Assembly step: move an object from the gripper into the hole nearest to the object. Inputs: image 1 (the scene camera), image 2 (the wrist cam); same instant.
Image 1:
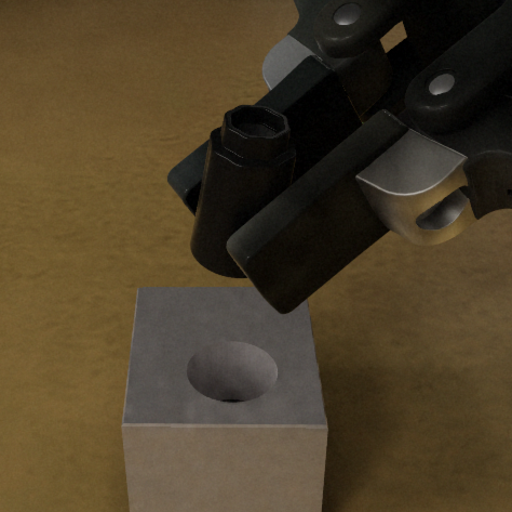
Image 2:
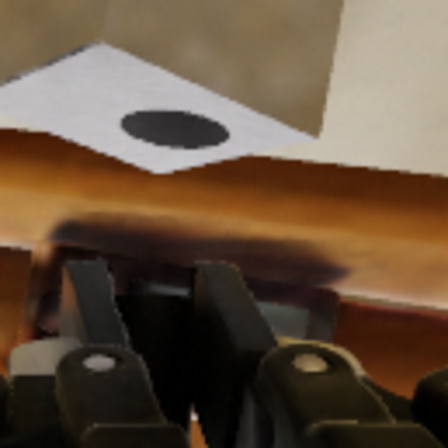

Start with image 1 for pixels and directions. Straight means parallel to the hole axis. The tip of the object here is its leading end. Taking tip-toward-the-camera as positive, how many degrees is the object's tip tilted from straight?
-6 degrees
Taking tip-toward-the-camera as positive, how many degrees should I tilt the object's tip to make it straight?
6 degrees
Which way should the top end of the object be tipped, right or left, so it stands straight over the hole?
It should be tipped left.
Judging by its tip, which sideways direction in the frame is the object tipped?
Left
